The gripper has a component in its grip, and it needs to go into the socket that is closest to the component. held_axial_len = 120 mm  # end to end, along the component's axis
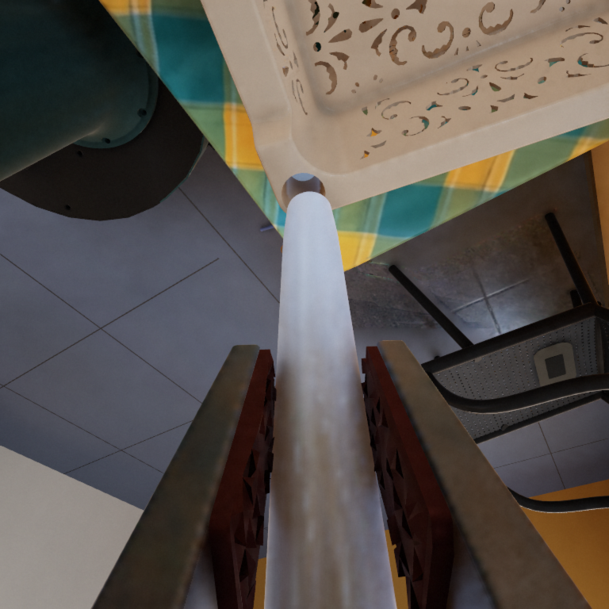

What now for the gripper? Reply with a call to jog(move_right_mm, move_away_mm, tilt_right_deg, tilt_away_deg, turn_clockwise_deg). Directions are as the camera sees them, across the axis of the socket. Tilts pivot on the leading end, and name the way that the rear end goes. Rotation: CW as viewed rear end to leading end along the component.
jog(-1.9, 0.2, -1, -4, 0)
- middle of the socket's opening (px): (303, 194)
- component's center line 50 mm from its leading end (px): (314, 317)
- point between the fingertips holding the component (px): (318, 384)
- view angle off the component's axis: 30°
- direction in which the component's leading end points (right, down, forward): [-0.02, -0.69, 0.72]
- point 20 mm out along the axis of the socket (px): (303, 219)
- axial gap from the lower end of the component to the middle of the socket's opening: 15 mm
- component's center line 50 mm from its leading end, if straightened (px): (312, 305)
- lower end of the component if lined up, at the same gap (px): (303, 212)
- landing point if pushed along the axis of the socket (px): (308, 194)
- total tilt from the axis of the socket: 4°
